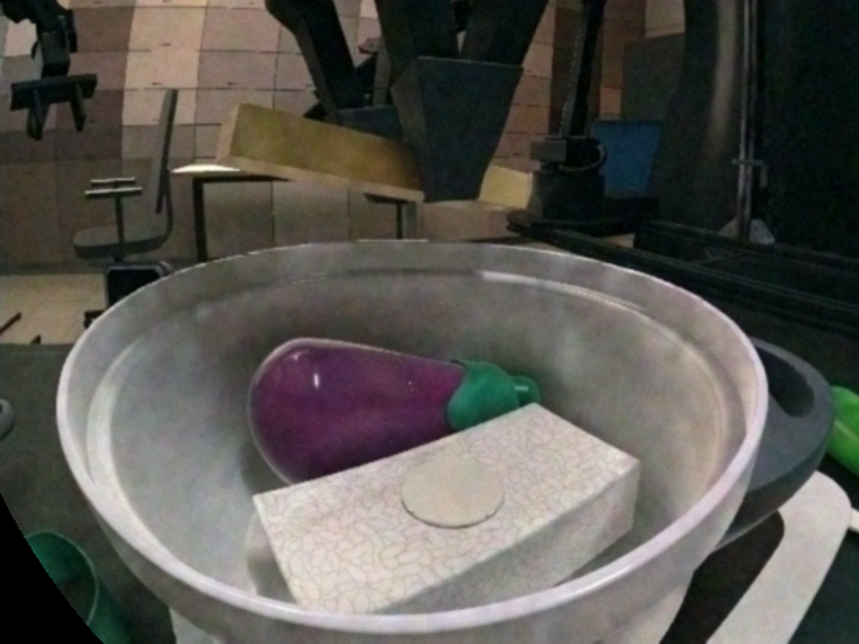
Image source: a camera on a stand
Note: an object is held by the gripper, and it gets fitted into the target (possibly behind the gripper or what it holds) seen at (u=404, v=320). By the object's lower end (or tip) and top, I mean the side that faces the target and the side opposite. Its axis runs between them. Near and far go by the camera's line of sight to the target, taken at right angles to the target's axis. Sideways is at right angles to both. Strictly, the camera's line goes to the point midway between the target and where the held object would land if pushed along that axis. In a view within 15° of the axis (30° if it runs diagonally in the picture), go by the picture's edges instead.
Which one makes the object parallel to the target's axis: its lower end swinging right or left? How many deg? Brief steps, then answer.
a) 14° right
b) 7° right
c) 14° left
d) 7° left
Lower end at x=378, y=190
10 mm back along its center line: x=383, y=147
If it were straight, that would be at x=378, y=146
The difference has a component of 5.0 px right
At about 4.19 px/mm, that's 5.0 / 4.19 = 1.2 mm
Its top leans asin(1.2 / 10) = 7° that way, so its lower end points left
Answer: b
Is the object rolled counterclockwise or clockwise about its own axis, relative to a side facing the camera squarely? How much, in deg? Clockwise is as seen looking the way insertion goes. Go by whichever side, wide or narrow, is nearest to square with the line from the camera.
27° counterclockwise
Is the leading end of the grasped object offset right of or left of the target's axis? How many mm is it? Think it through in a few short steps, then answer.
Lower end at x=378, y=190, target at x=404, y=320
Gap along the axis ≈ 18.5 mm
Pushed straight in, it lands at x=380, y=268
Its miss has a component of 20.2 px left
Scale that way ≈ 4.78 px/mm
Offset = 20.2 / 4.78 = 4.2 mm
Answer: 4.2 mm left
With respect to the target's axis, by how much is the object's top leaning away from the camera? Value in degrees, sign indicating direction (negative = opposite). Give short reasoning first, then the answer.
If it were straight, the object would be seen about 84° from end-on
It's seen about 95° from end-on
Its top leans 95 - 84 = 11° away from the camera, so its lower end points towards the camera
Answer: 11
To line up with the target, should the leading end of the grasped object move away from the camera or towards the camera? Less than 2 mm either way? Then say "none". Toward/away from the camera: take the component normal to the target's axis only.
towards
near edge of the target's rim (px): x=478, y=610
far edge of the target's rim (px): x=395, y=246
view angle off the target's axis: 69°
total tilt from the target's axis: 13°
